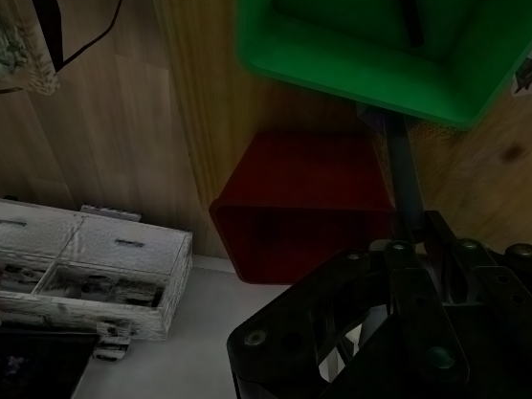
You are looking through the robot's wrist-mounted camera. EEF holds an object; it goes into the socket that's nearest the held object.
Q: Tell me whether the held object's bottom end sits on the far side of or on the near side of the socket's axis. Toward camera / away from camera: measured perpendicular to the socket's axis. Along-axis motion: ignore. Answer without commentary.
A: Near side
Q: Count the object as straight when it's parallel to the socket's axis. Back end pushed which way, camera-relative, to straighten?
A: Toward the camera.
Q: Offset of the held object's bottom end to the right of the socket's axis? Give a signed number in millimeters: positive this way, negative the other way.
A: +3
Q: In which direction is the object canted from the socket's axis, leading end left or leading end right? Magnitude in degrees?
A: Right, 1 degree
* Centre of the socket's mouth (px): (389, 119)
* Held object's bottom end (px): (393, 115)
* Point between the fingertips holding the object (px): (413, 227)
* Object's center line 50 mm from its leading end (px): (401, 163)
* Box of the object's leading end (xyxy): [382, 106, 403, 124]
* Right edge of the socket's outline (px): (402, 116)
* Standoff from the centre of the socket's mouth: 3 mm
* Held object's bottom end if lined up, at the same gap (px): (390, 121)
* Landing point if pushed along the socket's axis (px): (392, 113)
